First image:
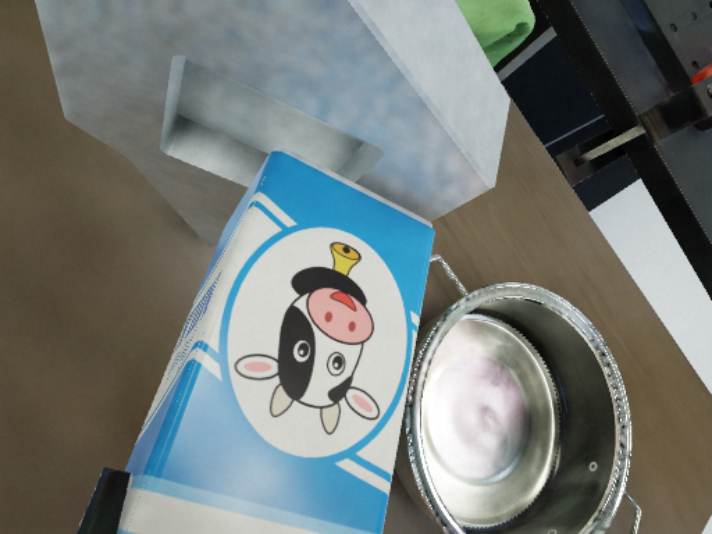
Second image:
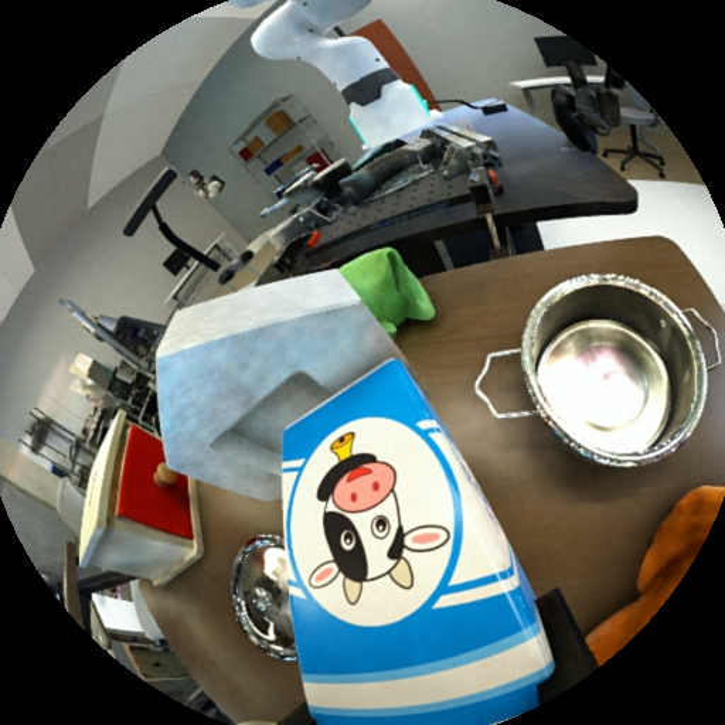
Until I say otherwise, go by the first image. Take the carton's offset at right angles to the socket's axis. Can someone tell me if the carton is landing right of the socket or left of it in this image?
It's landing right of it.

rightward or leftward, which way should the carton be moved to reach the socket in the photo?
leftward

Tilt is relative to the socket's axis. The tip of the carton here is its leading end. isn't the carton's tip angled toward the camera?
no

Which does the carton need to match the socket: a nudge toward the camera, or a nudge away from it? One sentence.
It needs a nudge toward the camera.

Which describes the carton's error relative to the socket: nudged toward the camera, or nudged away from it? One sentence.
It's nudged away from the camera.

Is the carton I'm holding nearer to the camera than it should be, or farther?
It's farther than it should be.
